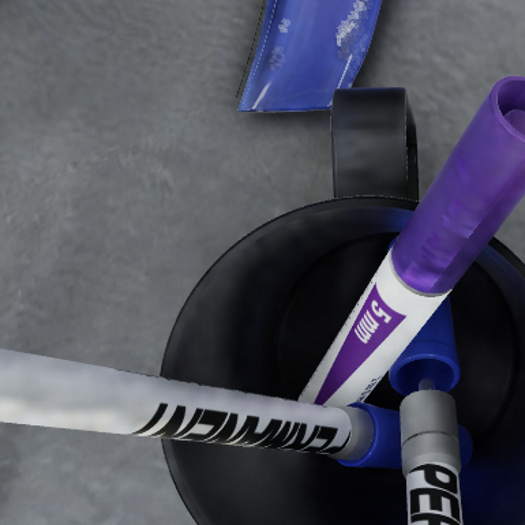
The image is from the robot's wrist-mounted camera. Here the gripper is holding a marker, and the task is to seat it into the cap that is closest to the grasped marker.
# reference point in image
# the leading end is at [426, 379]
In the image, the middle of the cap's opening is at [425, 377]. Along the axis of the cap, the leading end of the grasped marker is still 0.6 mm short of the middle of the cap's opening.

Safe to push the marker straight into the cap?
Yes. It's lined up and straight, so slide it straight in.
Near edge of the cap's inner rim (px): [423, 358]
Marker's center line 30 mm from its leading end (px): [433, 490]
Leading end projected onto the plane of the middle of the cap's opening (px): [426, 377]
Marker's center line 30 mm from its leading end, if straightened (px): [434, 489]
